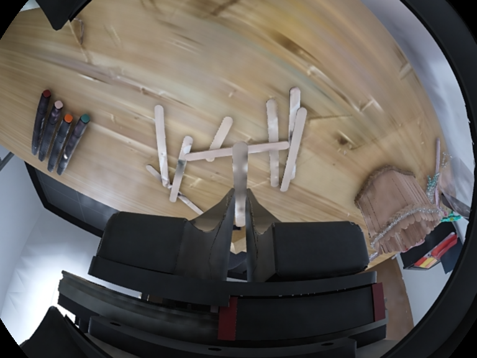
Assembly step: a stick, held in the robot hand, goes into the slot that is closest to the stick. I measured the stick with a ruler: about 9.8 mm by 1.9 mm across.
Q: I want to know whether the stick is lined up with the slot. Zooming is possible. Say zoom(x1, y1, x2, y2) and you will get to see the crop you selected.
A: zoom(200, 160, 300, 260)
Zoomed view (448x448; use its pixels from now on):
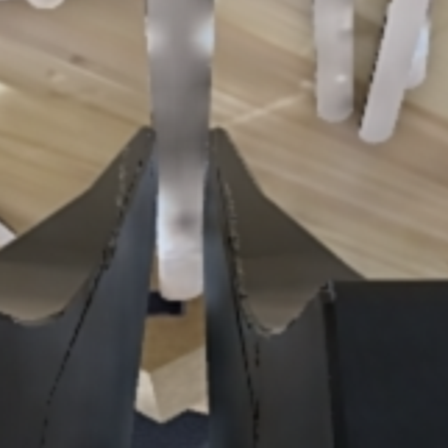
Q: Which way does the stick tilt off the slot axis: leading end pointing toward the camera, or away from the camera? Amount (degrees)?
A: away, 8 degrees
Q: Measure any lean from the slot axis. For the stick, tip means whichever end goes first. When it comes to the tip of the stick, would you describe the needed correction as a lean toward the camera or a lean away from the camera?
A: Toward
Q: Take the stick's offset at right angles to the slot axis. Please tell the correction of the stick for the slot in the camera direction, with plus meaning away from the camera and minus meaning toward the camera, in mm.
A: +10.8 mm
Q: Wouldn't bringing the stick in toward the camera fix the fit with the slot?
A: No
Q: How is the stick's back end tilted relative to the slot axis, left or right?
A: right
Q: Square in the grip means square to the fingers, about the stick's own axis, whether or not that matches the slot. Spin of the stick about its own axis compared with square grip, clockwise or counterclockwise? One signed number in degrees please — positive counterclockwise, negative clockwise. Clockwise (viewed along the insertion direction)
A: 8
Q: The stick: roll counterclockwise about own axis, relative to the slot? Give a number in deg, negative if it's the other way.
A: 6
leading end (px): (181, 297)
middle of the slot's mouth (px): (152, 303)
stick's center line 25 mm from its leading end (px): (181, 248)
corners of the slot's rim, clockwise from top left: (124, 292), (181, 291), (180, 314), (123, 315)
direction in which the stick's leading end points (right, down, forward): [0.01, 0.63, 0.78]
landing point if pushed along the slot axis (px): (186, 333)
